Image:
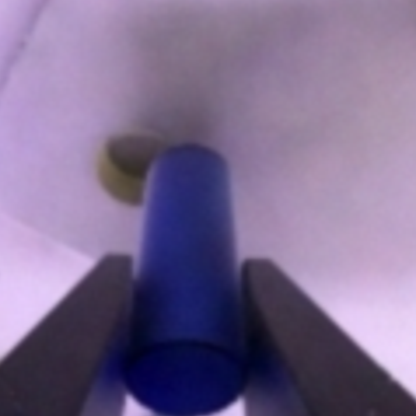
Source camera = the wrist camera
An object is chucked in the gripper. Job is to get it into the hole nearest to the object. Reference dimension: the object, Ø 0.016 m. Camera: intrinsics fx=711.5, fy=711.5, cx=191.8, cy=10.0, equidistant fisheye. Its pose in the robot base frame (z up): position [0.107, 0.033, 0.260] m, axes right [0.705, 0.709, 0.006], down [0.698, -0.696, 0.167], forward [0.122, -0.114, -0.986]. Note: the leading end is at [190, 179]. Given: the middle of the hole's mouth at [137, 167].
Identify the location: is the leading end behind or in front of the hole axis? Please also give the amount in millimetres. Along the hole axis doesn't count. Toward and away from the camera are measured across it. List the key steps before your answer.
Leading end at [190, 179], hole at [137, 167]
Gap along the axis ≈ 10.5 mm
Pushed straight in, it lands at [189, 159]
Its miss has a component of 13.2 px toward the viewer
Scale that way ≈ 4.6 px/mm
Offset = 13.2 / 4.6 = 2.9 mm
Final answer: In front, 2.9 mm
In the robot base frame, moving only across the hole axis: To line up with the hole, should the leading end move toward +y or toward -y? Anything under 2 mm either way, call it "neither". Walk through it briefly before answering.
Move to the right ≈ -10.3 mm, along [0.77, 0.64, 0.00]
Move away from the viewer ≈ 2.9 mm, along [0.64, -0.77, 0.00]
y: -10.3 × 0.64 + 2.9 × -0.77 = -8.8 mm
Final answer: -y
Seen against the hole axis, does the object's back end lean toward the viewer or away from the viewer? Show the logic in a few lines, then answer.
Leading end at [190, 179]
30 mm back along its center line: [187, 286]
If it were straight, that would be at [190, 259]
The difference has a component of 28.4 px away from the viewer
At about 5.68 px/mm, that's 28.4 / 5.68 = 5.0 mm
Its back end leans asin(5.0 / 30) = 10° that way, so its leading end points toward the viewer
Final answer: Away
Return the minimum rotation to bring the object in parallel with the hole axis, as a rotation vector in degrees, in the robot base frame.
[-7, -6, 0]
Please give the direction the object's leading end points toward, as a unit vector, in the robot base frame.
[-0.11, 0.13, -0.99]
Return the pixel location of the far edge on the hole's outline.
[134, 205]
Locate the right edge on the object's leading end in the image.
[232, 183]
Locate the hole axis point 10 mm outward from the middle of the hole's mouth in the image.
[134, 187]
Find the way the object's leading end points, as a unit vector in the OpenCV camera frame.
[0.01, -0.33, 0.94]
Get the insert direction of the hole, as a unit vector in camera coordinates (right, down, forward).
[-0.01, -0.17, 0.99]
